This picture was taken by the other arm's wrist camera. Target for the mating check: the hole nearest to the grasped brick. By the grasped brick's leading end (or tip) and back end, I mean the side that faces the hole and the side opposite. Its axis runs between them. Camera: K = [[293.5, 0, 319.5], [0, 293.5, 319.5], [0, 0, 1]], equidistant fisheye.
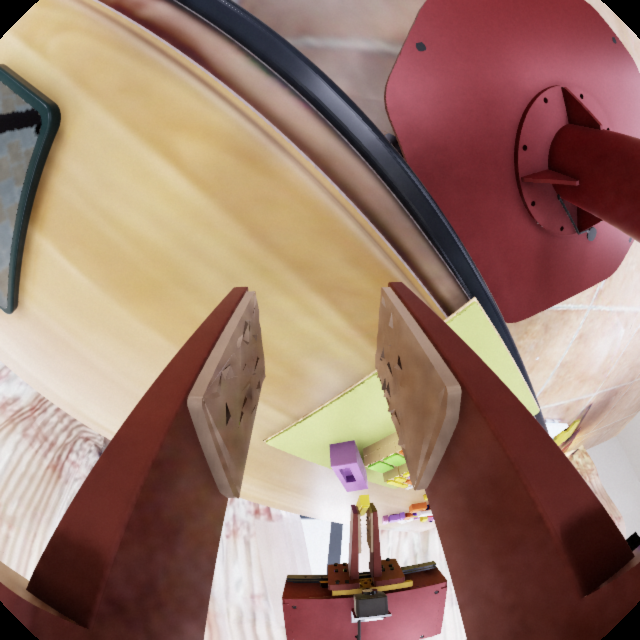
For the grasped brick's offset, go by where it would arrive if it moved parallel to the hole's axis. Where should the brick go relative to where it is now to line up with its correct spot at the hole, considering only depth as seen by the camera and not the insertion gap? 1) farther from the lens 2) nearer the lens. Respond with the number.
2

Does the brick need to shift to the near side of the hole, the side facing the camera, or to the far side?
near

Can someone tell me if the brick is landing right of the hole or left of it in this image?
It's landing right of it.

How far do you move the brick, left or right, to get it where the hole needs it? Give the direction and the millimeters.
9.9 mm left
